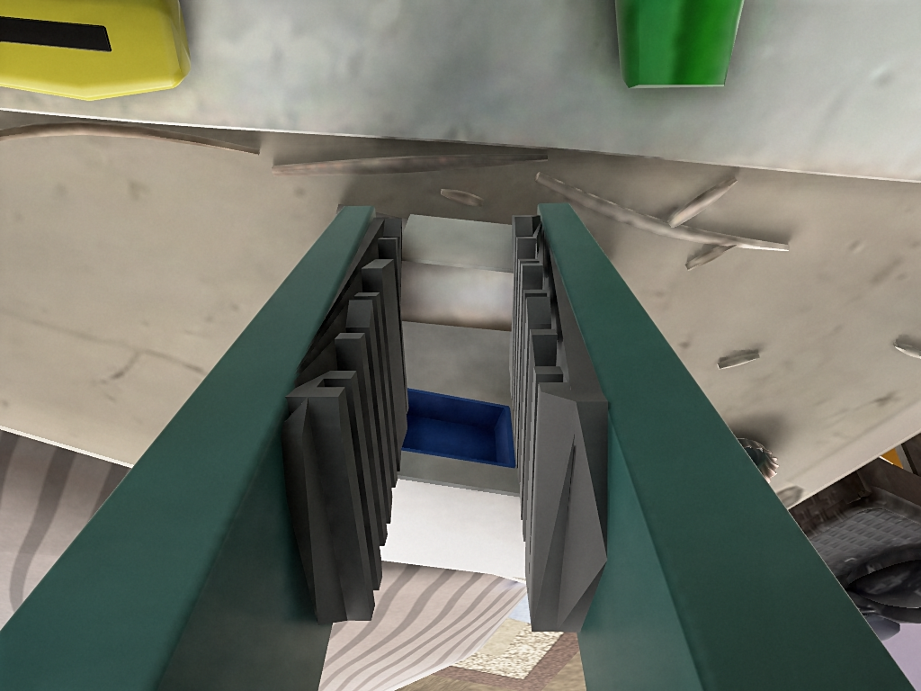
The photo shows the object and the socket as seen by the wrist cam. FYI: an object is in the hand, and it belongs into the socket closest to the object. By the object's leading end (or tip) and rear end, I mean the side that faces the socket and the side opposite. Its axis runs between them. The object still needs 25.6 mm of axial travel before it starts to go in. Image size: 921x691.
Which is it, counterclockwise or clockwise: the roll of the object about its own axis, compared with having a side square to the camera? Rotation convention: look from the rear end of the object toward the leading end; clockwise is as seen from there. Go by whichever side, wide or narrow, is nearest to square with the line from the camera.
Clockwise
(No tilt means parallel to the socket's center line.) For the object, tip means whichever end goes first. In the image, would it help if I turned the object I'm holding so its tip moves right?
No
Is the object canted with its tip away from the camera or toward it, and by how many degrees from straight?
Tip away from the camera, 5°
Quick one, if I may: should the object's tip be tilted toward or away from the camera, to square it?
Toward
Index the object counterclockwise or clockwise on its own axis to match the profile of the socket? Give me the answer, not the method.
Counterclockwise
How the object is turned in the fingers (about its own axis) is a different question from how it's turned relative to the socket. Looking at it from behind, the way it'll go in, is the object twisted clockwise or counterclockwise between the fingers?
clockwise
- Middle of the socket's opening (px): [451, 425]
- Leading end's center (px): [462, 302]
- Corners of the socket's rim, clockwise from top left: [396, 388], [505, 407], [510, 464], [390, 445]
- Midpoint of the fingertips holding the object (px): [457, 294]
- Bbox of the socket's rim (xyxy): [390, 388, 510, 464]
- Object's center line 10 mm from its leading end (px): [462, 241]
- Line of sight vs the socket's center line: 43 degrees
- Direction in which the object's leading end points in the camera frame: [-0.01, 0.73, 0.68]
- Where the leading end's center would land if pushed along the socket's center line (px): [422, 419]
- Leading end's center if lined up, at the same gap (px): [496, 309]
